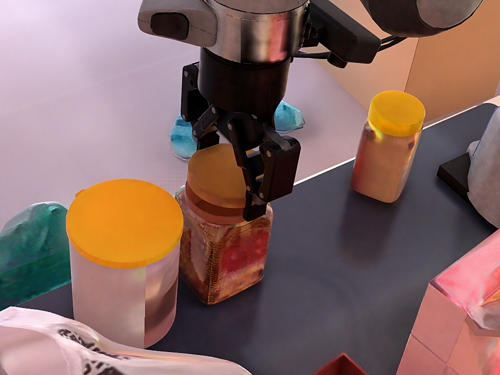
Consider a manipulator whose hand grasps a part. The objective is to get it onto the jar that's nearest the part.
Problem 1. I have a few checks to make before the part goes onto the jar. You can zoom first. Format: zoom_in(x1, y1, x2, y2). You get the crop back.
zoom_in(130, 130, 300, 300)
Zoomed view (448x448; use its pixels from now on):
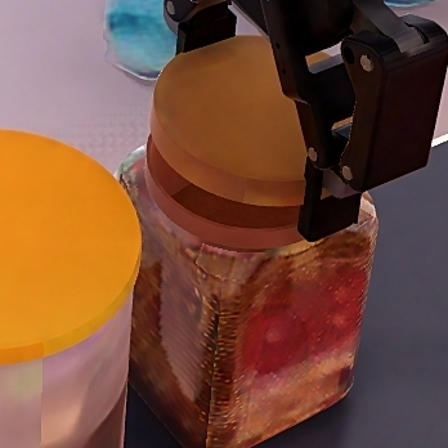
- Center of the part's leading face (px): [262, 129]
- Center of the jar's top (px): [250, 156]
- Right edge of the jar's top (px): [354, 167]
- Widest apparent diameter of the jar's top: 208 px
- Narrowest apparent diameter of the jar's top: 145 px
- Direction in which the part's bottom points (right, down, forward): [-0.14, 0.75, 0.65]
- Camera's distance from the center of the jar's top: 86.7 cm
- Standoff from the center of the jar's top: 17 mm
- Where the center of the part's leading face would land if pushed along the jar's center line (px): [258, 164]
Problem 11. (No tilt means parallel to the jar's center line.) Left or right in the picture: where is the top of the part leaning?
Right
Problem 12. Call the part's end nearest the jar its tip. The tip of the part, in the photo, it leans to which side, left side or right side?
left
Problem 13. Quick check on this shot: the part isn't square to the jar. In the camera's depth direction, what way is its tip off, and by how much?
Toward the camera, 4°
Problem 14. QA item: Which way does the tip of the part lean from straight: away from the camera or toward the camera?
The tip leans 4° toward the camera.
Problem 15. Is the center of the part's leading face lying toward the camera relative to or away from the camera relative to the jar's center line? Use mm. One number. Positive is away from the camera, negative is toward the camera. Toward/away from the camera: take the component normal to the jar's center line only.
-4
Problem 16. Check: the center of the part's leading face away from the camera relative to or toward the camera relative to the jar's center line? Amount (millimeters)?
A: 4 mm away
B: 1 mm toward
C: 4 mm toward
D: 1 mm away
C
